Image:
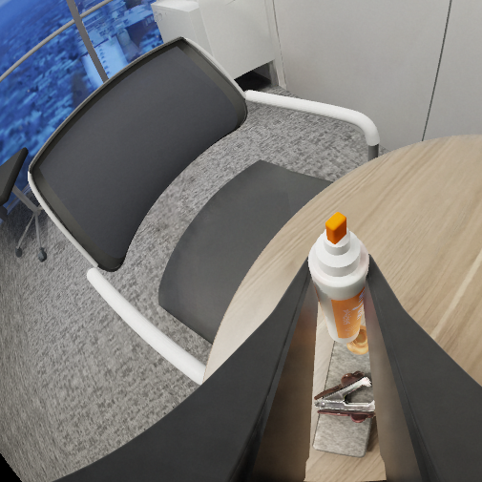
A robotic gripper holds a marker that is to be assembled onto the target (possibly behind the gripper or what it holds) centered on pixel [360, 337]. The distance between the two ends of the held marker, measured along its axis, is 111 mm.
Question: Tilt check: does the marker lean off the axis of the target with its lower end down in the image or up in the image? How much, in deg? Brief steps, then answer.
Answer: Lower end at (343, 328)
50 mm back along its center line: (341, 302)
If it were straight, that would be at (341, 306)
The difference has a component of 3.4 px up in the image
At about 2.31 px/mm, that's 3.4 / 2.31 = 1.5 mm
Its tail end leans asin(1.5 / 50) = 2° that way, so its lower end points down in the image
Answer: 2 degrees down

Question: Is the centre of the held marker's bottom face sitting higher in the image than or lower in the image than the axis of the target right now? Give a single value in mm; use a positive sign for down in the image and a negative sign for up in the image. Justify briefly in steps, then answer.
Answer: Lower end at (343, 328), target at (360, 337)
Gap along the axis ≈ 10.1 mm
Pushed straight on, it lands at (344, 331)
Its miss has a component of 5.8 px up in the image
Scale that way ≈ 1.6 px/mm
Offset = 5.8 / 1.6 = 3.6 mm
Answer: -3.6
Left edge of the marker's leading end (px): (328, 328)
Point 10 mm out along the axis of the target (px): (361, 334)
